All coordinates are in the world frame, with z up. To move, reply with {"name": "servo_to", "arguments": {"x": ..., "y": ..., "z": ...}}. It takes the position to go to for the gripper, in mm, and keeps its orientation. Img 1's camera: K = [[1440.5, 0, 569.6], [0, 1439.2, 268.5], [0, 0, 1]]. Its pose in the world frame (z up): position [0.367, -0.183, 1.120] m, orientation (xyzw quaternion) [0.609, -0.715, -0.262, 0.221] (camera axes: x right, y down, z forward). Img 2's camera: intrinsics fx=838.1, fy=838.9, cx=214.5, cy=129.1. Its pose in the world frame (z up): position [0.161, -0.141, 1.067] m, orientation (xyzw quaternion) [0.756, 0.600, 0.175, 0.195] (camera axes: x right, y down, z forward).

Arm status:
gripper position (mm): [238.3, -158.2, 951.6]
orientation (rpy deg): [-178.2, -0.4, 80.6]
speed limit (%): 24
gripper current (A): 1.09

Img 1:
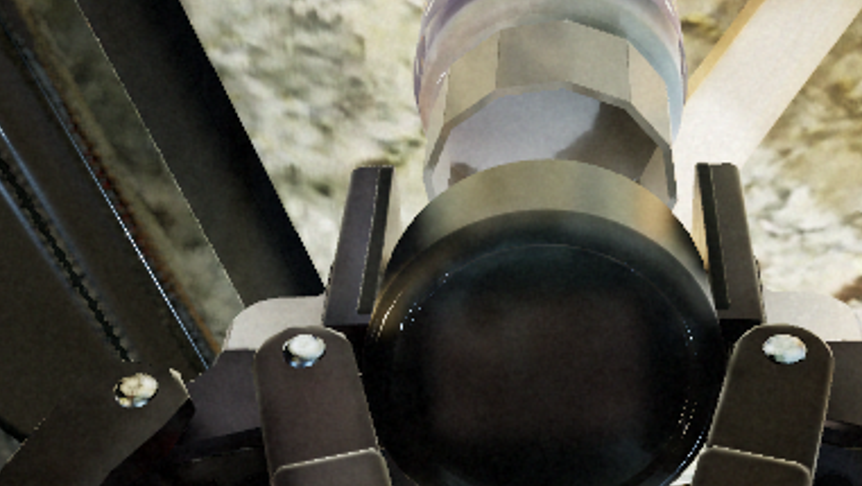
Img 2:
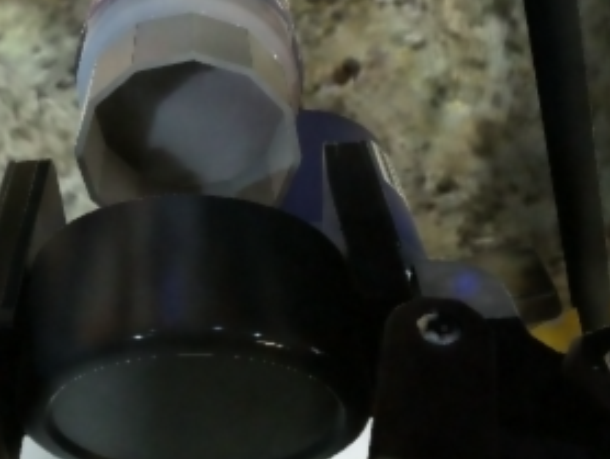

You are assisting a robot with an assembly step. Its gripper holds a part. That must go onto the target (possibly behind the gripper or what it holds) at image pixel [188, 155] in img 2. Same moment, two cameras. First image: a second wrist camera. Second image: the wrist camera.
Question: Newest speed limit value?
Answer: 24%
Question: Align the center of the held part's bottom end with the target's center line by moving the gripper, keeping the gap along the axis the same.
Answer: {"name": "servo_to", "arguments": {"x": 236.0, "y": -157.7, "z": 951.6}}
